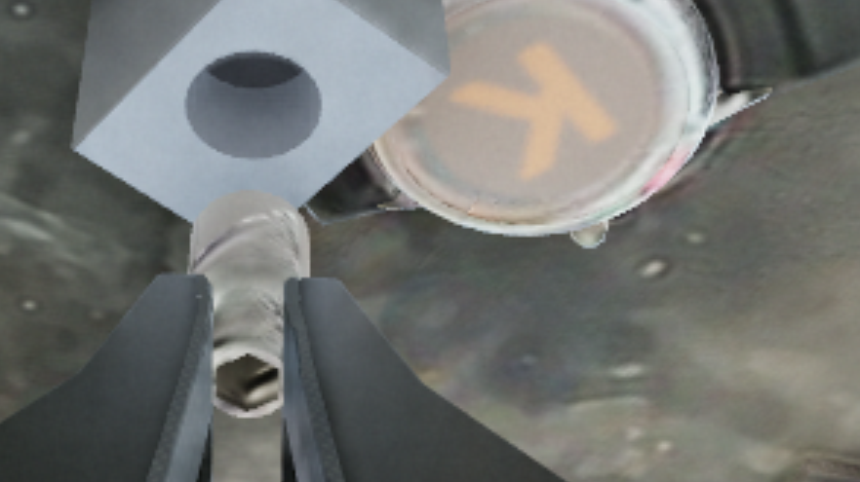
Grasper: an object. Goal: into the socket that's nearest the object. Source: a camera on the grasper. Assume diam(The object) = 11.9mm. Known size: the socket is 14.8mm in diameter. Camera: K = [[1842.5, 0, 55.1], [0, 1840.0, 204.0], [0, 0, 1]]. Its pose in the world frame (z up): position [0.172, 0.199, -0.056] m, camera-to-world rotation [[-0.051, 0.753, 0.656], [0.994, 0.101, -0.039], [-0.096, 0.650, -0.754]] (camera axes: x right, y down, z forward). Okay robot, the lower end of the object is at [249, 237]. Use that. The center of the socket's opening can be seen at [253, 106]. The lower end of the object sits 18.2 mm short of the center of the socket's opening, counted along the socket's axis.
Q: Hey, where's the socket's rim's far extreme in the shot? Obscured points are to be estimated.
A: [251, 159]
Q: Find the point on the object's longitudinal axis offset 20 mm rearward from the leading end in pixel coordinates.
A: [247, 351]
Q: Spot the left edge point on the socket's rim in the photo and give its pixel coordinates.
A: [184, 105]
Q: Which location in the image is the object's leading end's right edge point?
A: [309, 239]
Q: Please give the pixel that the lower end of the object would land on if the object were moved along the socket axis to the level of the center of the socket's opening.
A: [252, 128]
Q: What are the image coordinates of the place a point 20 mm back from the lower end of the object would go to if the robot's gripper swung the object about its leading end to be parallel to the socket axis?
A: [246, 379]
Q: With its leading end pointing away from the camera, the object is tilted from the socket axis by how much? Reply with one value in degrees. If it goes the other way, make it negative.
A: 9.7
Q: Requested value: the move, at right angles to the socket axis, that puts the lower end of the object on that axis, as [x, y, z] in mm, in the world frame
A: [-3.0, -0.3, 0.0]
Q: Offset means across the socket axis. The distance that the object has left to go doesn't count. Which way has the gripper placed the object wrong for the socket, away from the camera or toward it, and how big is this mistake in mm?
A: Away from the camera, 3 mm.
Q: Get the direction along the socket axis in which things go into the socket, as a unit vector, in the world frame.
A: [0.00, 0.00, -1.00]
